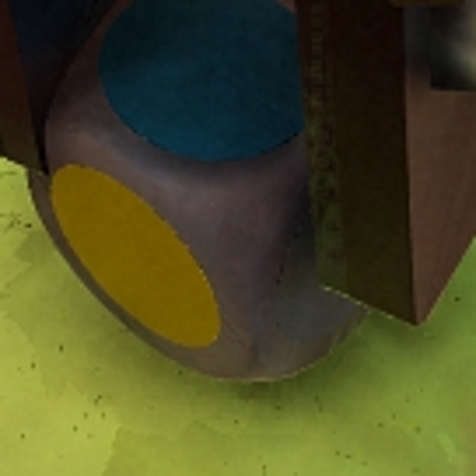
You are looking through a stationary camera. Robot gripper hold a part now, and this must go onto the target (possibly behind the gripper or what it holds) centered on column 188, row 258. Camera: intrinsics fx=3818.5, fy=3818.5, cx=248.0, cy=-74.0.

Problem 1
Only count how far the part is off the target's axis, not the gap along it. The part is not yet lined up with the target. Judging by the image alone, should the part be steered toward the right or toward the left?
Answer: Toward the left
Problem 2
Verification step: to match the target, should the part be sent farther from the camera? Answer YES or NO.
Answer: YES
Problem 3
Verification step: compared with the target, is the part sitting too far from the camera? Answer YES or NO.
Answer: NO
